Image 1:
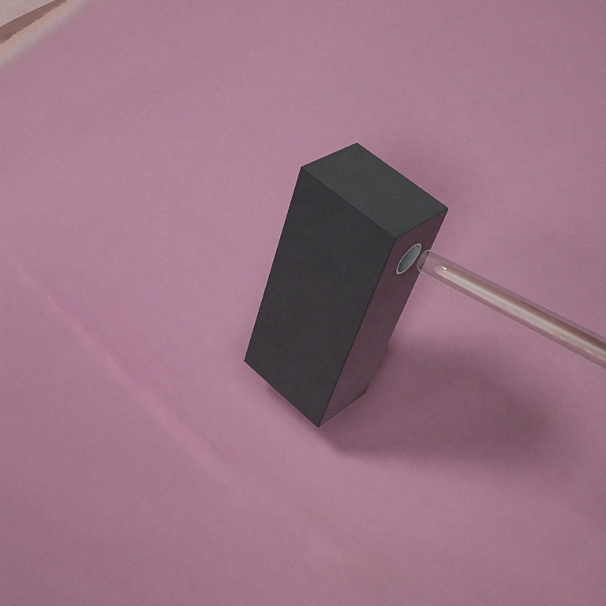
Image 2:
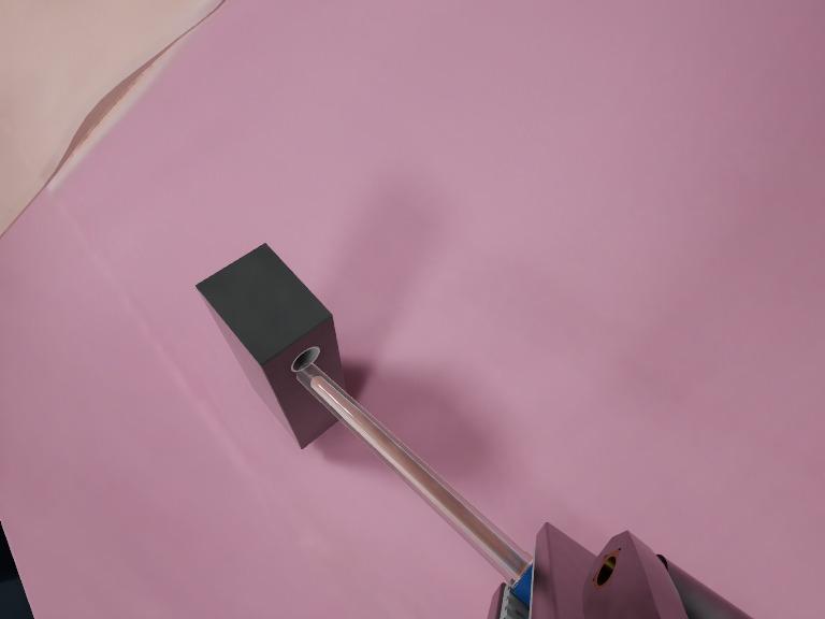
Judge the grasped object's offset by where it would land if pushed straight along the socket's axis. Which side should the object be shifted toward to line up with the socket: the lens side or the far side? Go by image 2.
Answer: the far side
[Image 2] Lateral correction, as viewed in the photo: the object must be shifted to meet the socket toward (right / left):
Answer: Right
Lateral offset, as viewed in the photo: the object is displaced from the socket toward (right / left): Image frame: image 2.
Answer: Left
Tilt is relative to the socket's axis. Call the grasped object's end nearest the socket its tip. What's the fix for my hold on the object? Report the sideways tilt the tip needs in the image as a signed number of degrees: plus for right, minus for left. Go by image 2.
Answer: 6°
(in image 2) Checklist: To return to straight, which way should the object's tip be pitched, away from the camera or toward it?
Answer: The tip should be pitched 8° toward the camera.
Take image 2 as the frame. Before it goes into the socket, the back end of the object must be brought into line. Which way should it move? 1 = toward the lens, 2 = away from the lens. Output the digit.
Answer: 2
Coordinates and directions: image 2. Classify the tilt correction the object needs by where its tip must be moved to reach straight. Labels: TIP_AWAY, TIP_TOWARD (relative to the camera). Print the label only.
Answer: TIP_TOWARD
